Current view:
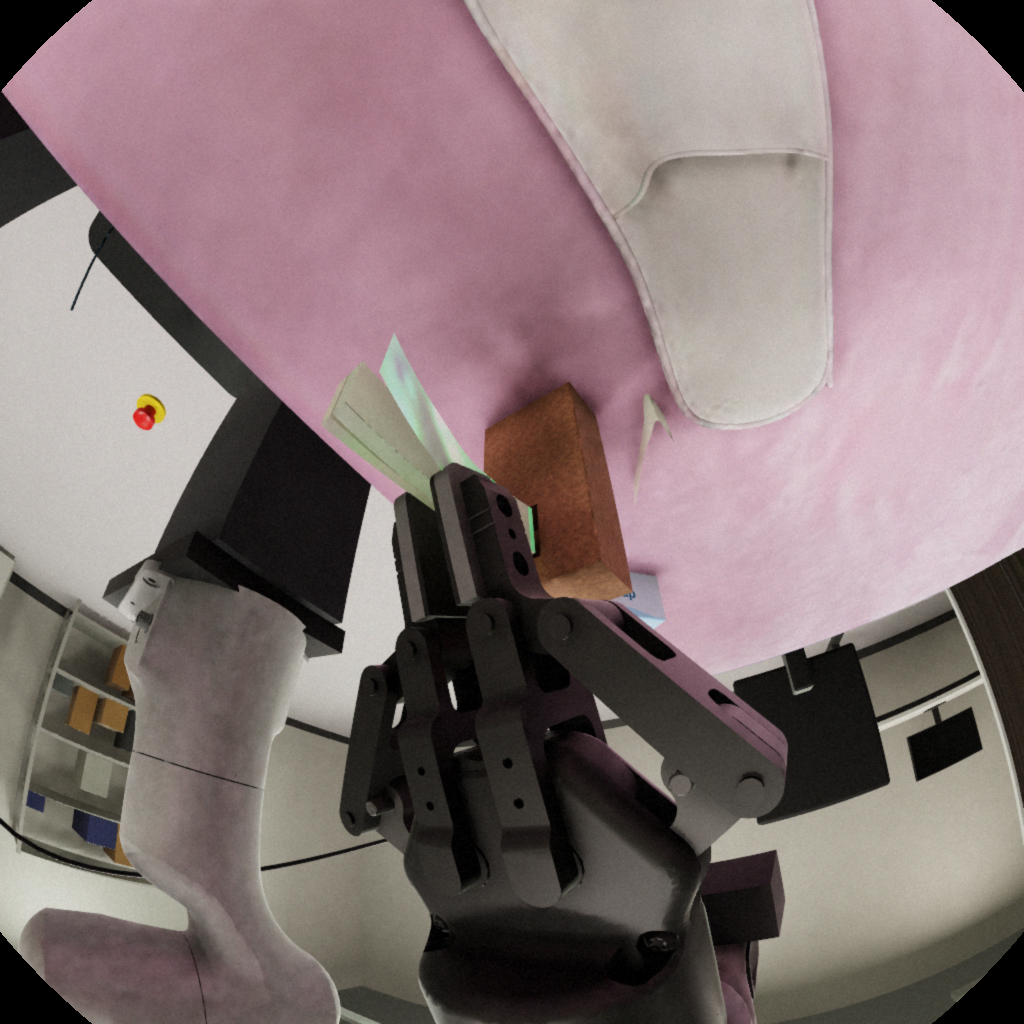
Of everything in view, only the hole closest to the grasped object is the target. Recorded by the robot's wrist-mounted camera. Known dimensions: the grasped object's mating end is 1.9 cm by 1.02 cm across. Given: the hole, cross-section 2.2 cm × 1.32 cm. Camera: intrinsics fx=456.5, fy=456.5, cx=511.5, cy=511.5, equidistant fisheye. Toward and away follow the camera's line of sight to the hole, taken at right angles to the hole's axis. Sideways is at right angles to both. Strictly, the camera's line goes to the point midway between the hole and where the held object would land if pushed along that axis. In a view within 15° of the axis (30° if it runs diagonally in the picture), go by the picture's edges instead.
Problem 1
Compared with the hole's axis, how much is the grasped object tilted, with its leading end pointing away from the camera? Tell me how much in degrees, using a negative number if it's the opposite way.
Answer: -1
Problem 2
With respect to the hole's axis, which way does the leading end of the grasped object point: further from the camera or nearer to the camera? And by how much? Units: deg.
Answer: nearer, 1°
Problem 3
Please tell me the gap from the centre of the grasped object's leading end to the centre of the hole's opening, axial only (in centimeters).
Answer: 0.28 cm
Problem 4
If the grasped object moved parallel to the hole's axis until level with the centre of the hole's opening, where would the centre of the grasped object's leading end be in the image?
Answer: (526, 539)
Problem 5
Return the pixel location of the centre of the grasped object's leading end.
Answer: (522, 535)
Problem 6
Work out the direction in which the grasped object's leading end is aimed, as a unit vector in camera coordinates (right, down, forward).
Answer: [0.60, 0.51, 0.62]
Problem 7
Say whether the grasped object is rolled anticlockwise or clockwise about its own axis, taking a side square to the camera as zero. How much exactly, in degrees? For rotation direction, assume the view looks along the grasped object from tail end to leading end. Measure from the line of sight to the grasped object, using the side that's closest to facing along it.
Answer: clockwise, 36°
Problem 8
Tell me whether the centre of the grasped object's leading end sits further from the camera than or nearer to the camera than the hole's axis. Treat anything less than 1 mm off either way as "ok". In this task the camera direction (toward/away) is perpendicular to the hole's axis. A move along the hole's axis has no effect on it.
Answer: nearer
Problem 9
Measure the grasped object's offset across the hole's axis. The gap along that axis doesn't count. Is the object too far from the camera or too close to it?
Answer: Too close to the camera, by 2.8 mm.
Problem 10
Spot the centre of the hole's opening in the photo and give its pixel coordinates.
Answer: (522, 535)
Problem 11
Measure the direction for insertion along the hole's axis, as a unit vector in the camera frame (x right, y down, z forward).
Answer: [0.59, 0.50, 0.63]
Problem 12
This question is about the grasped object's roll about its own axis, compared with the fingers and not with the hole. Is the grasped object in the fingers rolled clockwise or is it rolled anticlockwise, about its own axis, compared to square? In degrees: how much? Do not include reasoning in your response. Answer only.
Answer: anticlockwise, 1°
